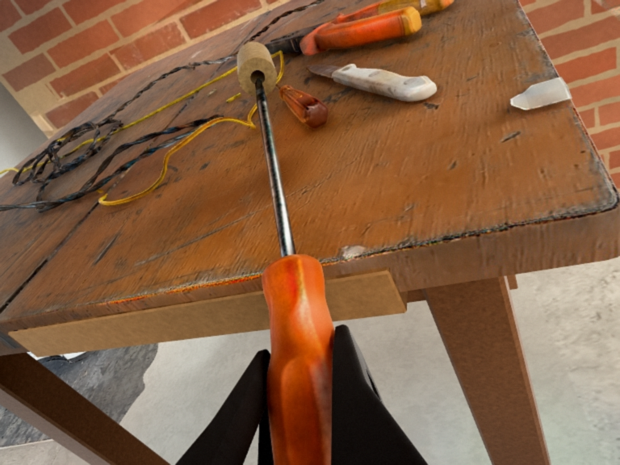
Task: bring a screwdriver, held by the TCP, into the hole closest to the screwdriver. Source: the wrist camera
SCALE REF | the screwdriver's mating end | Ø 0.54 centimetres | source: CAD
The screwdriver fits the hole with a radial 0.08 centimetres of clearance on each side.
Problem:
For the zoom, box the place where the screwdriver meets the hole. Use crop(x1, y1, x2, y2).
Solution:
crop(220, 50, 320, 150)
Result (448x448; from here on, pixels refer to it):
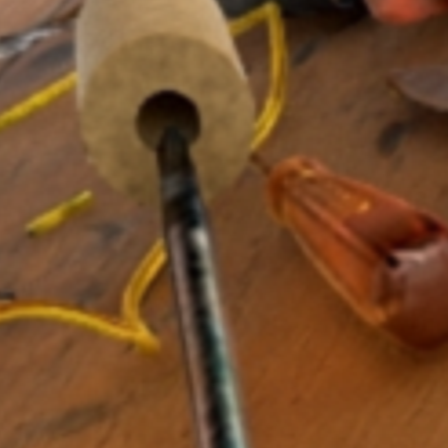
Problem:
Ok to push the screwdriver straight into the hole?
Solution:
Not yet. Swing the screwdriver's back end 2° to the left and 22° toward the top of the picture, pivoting on its leading end. Then push it straight in.
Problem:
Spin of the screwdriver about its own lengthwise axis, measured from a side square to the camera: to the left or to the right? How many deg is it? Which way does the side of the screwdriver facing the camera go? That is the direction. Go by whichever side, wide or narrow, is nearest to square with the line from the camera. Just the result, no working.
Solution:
left, 7°
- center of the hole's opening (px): [168, 123]
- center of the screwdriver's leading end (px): [170, 128]
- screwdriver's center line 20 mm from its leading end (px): [192, 250]
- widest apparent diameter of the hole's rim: 67 px
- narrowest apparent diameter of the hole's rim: 65 px
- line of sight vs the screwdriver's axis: 36°
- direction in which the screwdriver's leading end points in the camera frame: [-0.17, -0.81, 0.56]
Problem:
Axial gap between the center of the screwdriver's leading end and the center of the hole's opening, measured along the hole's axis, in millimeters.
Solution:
Hard to tell when looking along the axis: roughly 0 to 21 mm. A side view would help.
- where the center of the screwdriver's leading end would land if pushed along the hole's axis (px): [170, 125]
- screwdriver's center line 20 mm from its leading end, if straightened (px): [181, 179]
